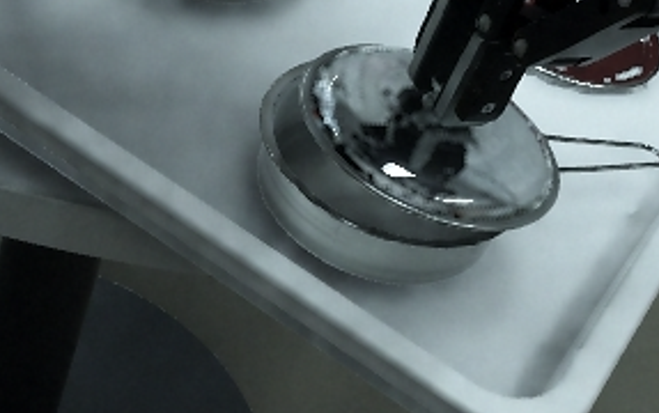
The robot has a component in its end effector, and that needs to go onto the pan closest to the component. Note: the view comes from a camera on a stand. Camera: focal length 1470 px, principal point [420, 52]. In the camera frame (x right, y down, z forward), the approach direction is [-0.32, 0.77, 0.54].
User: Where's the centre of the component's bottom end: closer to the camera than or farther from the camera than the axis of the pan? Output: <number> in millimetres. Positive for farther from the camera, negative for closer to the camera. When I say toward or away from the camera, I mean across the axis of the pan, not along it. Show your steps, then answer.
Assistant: Bottom at [430, 135], pan at [397, 145]
Gap along the axis ≈ 15.6 mm
Pushed straight on, it lands at [415, 168]
Its miss has a component of 14.4 px closer to the camera
Scale that way ≈ 1.73 px/mm
Offset = 14.4 / 1.73 = 8.3 mm
Final answer: -8.3
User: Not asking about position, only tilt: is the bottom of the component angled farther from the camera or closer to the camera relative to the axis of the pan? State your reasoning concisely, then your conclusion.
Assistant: Bottom at [430, 135]
10 mm back along its center line: [441, 112]
If it were straight, that would be at [440, 113]
The difference has a component of 1.0 px farther from the camera
At about 1.7 px/mm, that's 1.0 / 1.7 = 0.6 mm
Its back end leans asin(0.6 / 10) = 3° that way, so its bottom points closer to the camera
Final answer: closer
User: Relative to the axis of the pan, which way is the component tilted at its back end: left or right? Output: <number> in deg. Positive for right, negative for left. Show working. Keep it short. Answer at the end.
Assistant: Bottom at [430, 135]
10 mm back along its center line: [441, 112]
If it were straight, that would be at [440, 113]
The difference has a component of 1.5 px right
At about 2.99 px/mm, that's 1.5 / 2.99 = 0.5 mm
Its back end leans asin(0.5 / 10) = 3° that way, so its bottom points left
Final answer: 3
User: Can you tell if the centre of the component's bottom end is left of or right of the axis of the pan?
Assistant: right
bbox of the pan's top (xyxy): [260, 56, 529, 246]
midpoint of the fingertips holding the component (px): [449, 100]
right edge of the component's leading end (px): [556, 196]
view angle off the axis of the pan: 53°
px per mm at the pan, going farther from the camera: 1.7
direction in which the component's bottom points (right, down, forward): [-0.38, 0.78, 0.49]
